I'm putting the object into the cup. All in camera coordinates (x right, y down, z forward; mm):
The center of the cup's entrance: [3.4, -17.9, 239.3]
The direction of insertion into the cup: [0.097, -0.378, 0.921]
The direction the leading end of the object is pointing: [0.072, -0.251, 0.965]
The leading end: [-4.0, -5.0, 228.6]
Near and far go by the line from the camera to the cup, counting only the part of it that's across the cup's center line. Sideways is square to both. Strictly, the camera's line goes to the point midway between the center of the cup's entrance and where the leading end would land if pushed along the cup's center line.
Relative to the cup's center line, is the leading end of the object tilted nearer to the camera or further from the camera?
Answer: further

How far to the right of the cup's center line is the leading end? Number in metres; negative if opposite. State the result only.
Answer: -0.0036

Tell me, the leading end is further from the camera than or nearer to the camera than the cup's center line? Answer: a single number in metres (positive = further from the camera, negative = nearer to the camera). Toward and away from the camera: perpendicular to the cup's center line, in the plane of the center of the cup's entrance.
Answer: 0.0092
